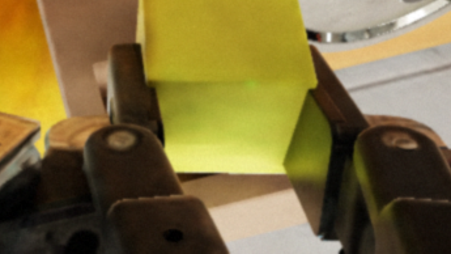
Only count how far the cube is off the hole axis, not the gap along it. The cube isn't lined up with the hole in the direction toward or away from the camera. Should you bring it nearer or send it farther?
Farther
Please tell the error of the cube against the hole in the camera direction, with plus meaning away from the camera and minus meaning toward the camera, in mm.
-5 mm
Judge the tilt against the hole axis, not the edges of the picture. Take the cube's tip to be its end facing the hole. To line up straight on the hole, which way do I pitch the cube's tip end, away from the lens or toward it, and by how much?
Away from the lens, 9°
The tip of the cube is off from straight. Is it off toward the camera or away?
toward
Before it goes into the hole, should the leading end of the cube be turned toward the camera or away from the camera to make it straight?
away
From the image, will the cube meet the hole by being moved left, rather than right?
Yes
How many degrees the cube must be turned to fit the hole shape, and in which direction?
14° counterclockwise
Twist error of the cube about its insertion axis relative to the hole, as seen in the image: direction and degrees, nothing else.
clockwise 14°
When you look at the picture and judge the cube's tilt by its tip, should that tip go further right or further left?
The tip should go further right.
